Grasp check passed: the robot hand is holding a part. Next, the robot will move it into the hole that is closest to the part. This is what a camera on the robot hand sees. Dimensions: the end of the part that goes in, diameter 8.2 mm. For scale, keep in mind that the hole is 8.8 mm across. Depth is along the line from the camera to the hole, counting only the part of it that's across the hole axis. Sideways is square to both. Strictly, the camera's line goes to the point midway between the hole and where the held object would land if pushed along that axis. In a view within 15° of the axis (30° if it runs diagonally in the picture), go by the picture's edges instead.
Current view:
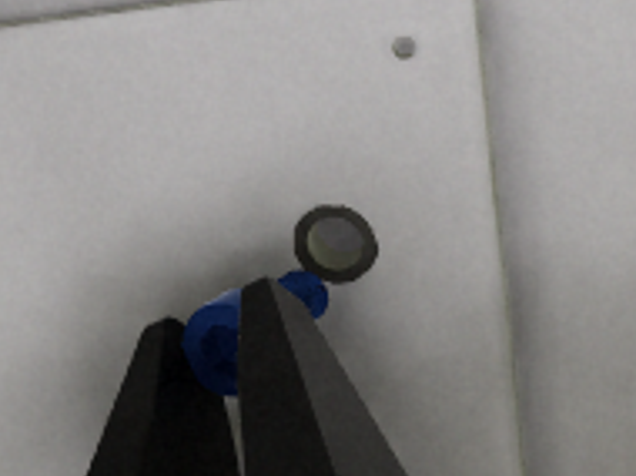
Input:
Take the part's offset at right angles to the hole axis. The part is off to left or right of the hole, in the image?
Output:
Left
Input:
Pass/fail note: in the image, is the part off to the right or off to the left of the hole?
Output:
Off to the left
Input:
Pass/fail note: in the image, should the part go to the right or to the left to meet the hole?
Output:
To the right
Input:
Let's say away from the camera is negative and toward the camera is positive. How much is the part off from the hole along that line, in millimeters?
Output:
-8.9 mm
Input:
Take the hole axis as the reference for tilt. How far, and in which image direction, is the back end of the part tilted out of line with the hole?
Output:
12° to the left
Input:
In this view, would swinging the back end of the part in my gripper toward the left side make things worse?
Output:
Yes
